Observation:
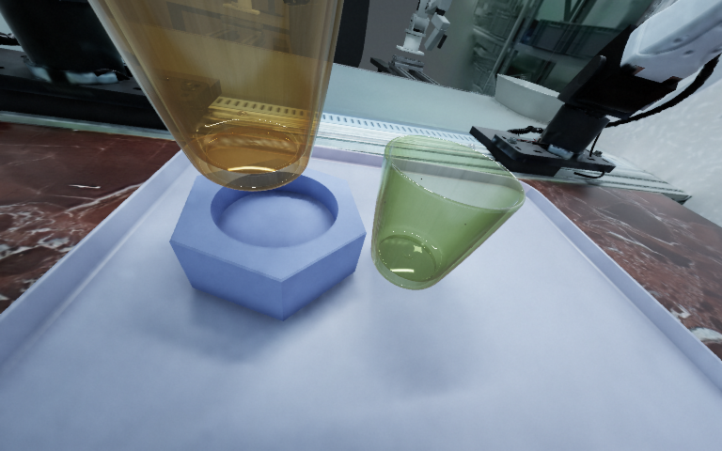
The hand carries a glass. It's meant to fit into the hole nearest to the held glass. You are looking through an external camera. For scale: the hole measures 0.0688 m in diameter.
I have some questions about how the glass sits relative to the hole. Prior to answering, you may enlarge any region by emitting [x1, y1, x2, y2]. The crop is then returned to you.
[100, 0, 460, 360]
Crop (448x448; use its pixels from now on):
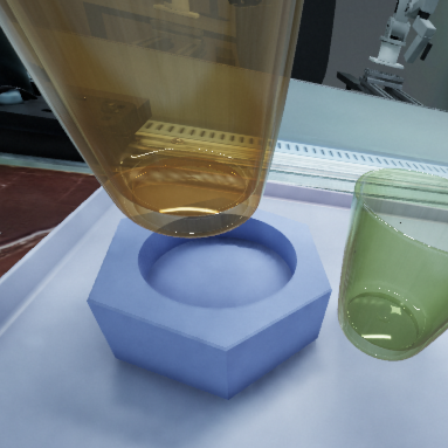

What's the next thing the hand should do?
Swing the glass's upper end 7.3 deg away from the camera, pivoting on its leading end. Move the glass 1.1 cm right and 2.4 cm towards the camera. Then push it straight in.
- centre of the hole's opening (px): [223, 252]
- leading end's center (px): [194, 196]
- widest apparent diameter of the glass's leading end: 137 px
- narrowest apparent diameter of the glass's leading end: 77 px
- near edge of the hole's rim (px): [230, 307]
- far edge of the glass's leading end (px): [192, 162]
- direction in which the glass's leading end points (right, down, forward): [-0.20, 0.63, 0.75]
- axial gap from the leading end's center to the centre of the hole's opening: 1.5 cm
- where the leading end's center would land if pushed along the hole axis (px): [197, 223]
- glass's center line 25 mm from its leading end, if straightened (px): [188, 142]
